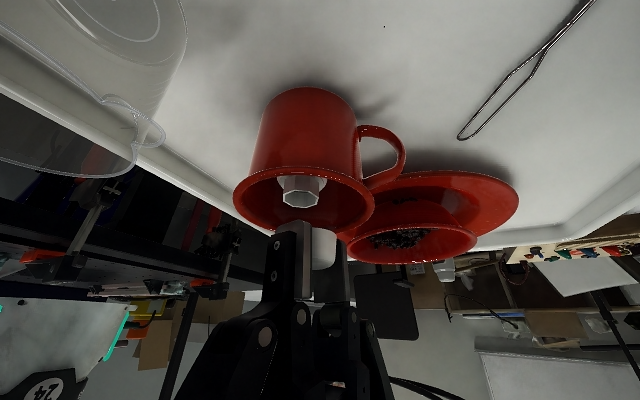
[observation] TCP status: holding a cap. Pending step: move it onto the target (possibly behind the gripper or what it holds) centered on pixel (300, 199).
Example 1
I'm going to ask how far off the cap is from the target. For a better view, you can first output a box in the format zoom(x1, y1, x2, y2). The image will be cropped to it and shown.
zoom(240, 150, 370, 280)
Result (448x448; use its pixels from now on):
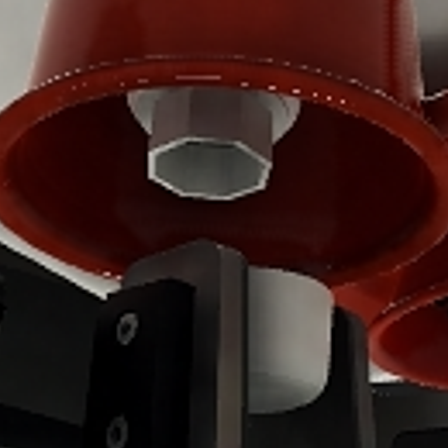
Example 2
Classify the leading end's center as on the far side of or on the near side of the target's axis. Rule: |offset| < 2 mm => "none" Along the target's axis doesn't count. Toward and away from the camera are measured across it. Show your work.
Leading end at [241, 300], target at [208, 169]
Gap along the axis ≈ 29.9 mm
Pushed straight on, it lands at [248, 154]
Its miss has a component of 17.6 px to the near side
Scale that way ≈ 2.51 px/mm
Offset = 17.6 / 2.51 = 7.0 mm
=> Near side
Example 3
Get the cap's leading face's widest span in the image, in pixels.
183 px
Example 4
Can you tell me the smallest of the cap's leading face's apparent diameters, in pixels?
61 px
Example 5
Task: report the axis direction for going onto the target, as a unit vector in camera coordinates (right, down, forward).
[0.02, -0.87, 0.49]
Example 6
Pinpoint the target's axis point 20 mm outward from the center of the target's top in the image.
[201, 261]
